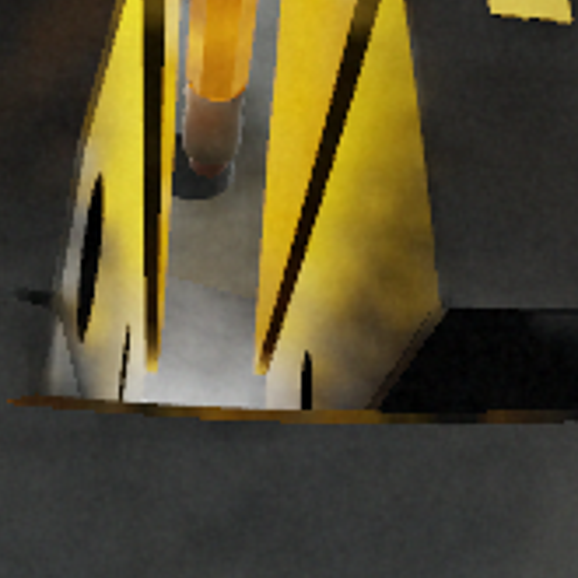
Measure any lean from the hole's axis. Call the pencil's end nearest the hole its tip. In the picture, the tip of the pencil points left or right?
right
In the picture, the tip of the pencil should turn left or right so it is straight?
left
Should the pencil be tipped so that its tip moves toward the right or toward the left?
Its tip should move toward the left.
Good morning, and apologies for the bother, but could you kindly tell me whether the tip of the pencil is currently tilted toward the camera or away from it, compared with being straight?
Away
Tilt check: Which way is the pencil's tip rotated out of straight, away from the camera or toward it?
The tip is rotated 2.6° away from the camera.
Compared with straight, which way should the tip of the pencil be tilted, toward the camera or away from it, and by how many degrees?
Toward the camera, 2.6°
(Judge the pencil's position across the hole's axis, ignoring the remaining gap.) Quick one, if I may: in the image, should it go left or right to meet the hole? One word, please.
left
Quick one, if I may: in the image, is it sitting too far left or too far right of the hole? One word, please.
right
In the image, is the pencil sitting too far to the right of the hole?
Yes
